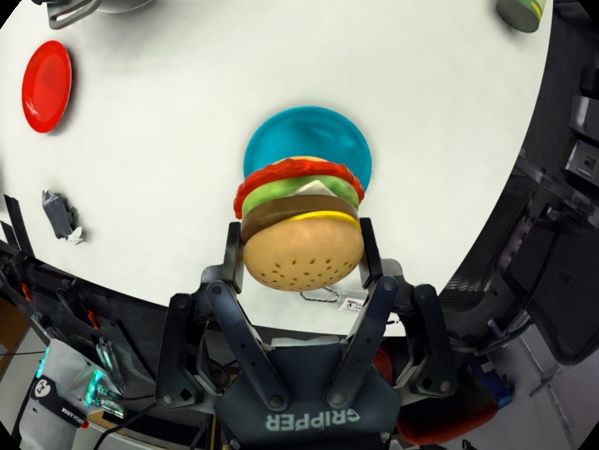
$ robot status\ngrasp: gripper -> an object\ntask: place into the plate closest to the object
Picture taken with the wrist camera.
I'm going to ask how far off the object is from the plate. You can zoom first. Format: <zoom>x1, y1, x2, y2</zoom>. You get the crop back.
<zoom>150, 80, 450, 380</zoom>
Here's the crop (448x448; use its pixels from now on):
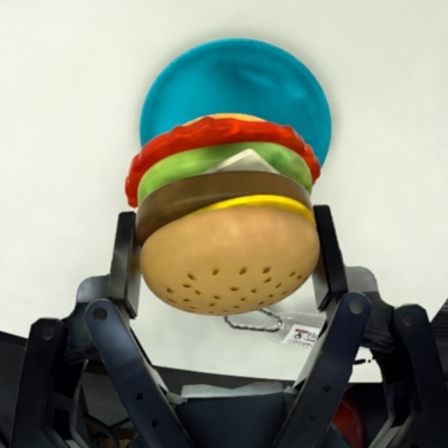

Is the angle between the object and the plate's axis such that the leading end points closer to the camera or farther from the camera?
closer

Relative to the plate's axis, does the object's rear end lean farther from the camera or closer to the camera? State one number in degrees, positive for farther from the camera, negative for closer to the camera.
+31
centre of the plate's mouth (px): [236, 136]
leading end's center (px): [219, 160]
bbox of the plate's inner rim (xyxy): [143, 44, 324, 215]
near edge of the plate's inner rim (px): [219, 44]
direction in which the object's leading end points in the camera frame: [-0.12, -0.87, 0.48]
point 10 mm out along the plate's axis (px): [237, 142]
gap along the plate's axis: 0.030 m
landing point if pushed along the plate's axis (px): [217, 139]
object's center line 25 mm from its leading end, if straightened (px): [222, 185]
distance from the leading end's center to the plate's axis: 0.010 m
